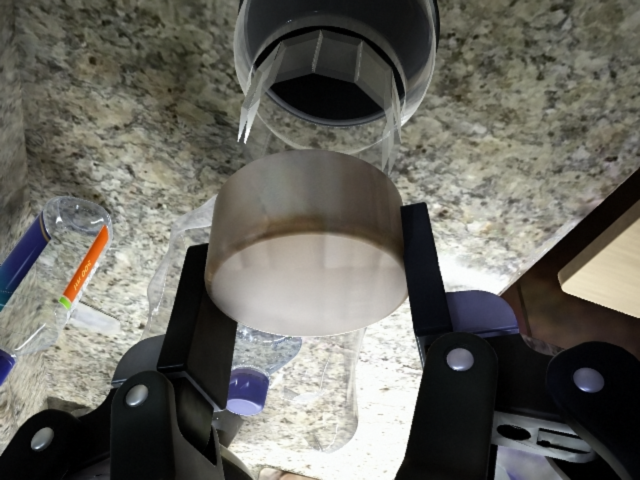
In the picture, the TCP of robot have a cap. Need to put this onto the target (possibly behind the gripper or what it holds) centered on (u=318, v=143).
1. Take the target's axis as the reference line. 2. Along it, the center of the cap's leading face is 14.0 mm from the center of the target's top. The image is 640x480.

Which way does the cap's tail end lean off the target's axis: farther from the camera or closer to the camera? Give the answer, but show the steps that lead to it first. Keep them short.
If it were straight, the cap would be seen about 43° from end-on
It's seen about 50° from end-on
Its tail end leans 50 - 43 = 7° farther from the camera, so its leading end points closer to the camera
Answer: farther
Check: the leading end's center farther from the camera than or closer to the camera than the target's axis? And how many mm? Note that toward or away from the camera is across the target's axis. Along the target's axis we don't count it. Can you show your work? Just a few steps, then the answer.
Leading end at x=309, y=217, target at x=318, y=143
Gap along the axis ≈ 14.0 mm
Pushed straight on, it lands at x=314, y=184
Its miss has a component of 40.8 px farther from the camera
Scale that way ≈ 2.94 px/mm
Offset = 40.8 / 2.94 = 13.9 mm
Answer: farther, 13.9 mm
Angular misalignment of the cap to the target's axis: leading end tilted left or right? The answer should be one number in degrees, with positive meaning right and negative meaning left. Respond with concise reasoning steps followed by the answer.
Leading end at x=309, y=217
20 mm back along its center line: x=309, y=281
If it were straight, that would be at x=299, y=275
The difference has a component of 11.9 px right
At about 4.2 px/mm, that's 11.9 / 4.2 = 2.8 mm
Its tail end leans asin(2.8 / 20) = 8° that way, so its leading end points left
Answer: -8
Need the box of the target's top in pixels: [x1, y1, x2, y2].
[237, 66, 399, 205]
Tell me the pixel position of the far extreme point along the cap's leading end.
x=298, y=269
